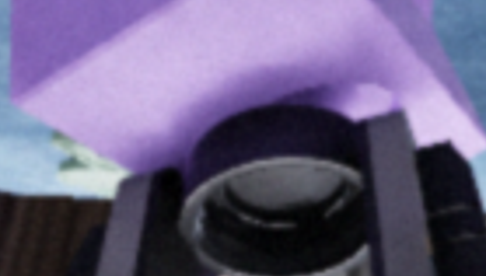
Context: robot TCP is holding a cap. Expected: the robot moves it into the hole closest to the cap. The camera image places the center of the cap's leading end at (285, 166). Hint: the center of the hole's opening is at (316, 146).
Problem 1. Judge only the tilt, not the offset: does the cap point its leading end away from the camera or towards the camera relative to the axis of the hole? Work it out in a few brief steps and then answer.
If it were straight, the cap would be seen about 58° from end-on
It's seen about 51° from end-on
Its tail end leans 58 - 51 = 7° towards the camera, so its leading end points away from the camera
Answer: Away
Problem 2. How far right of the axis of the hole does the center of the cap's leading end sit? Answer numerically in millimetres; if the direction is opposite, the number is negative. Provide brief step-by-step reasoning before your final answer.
Leading end at (285, 166), hole at (316, 146)
Gap along the axis ≈ 3.3 mm
Pushed straight in, it lands at (280, 147)
Its miss has a component of 35.4 px left
Scale that way ≈ 6.57 px/mm
Offset = 35.4 / 6.57 = 5.4 mm
Answer: -5.4
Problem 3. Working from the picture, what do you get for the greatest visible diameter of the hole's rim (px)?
194 px
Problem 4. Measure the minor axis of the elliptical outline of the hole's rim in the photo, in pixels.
107 px
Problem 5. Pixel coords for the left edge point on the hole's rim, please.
(223, 177)
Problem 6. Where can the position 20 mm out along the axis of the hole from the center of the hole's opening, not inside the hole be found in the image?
(354, 265)
